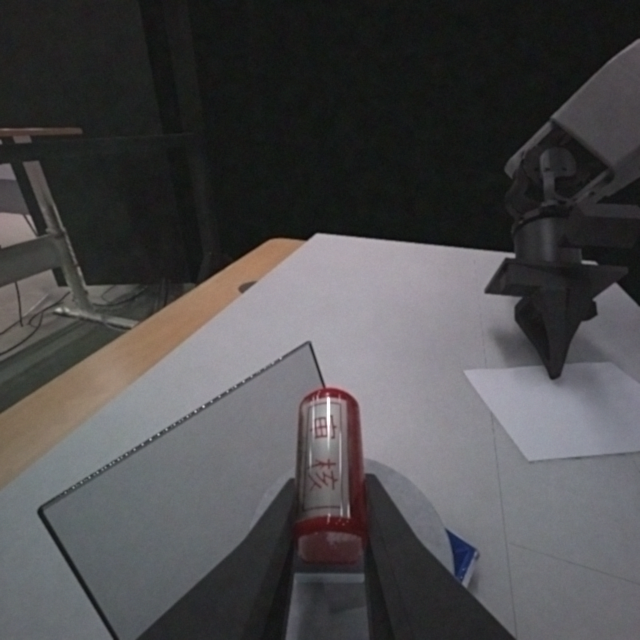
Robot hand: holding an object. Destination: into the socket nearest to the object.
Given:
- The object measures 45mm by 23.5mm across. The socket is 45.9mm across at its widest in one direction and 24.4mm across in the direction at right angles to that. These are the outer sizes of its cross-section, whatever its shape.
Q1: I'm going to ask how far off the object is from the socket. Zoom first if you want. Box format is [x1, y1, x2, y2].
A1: [140, 260, 520, 640]
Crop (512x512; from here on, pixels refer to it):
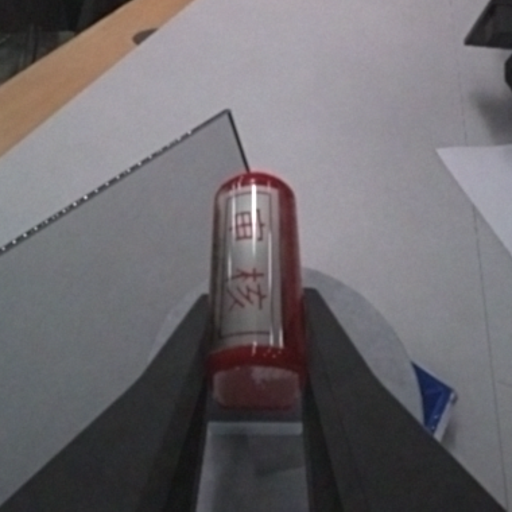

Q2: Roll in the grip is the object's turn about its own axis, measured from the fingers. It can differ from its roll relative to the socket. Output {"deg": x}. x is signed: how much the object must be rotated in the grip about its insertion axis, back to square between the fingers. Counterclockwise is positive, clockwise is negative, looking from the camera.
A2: {"deg": -3}

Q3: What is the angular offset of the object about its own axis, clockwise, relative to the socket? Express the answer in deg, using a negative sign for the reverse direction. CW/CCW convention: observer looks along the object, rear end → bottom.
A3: 11

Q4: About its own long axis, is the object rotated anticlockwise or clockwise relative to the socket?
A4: Clockwise

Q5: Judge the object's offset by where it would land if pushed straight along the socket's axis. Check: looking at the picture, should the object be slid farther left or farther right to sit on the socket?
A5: Farther right

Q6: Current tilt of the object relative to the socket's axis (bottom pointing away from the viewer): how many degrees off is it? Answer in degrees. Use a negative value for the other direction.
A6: 17

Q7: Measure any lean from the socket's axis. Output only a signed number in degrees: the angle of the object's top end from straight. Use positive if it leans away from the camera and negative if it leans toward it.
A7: -17

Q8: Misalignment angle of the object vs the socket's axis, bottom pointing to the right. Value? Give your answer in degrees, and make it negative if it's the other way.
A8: -1

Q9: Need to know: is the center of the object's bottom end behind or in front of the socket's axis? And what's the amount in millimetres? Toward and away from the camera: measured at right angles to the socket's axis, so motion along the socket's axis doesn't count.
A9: Behind, 1.2 mm

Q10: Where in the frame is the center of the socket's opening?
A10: (279, 374)

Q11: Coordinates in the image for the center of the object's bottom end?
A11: (254, 335)

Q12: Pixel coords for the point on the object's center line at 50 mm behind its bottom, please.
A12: (256, 260)

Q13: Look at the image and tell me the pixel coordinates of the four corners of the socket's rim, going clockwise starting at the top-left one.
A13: (226, 310), (297, 299), (347, 456), (254, 477)

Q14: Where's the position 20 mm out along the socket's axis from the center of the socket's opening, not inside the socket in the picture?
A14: (282, 333)

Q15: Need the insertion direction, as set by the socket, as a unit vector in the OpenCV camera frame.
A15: [-0.01, 0.87, 0.50]

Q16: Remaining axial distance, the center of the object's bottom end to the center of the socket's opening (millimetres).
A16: 15.9 mm

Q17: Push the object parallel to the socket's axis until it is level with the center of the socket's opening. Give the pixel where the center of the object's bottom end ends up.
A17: (253, 367)

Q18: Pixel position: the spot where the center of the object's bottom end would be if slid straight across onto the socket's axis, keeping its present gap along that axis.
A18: (282, 342)

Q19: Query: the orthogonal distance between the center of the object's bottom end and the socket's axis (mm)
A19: 7.9 mm
